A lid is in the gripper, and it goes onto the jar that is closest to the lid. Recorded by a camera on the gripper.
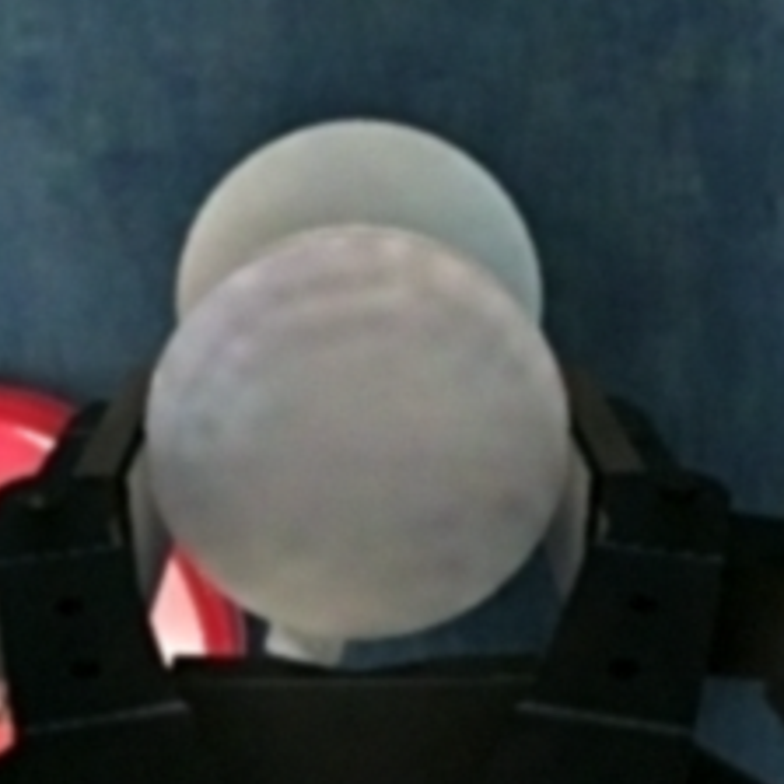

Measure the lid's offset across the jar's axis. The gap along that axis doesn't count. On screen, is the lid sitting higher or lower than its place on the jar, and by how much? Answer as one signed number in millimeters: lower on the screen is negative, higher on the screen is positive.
-14.9 mm
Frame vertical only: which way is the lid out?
Toward the bottom
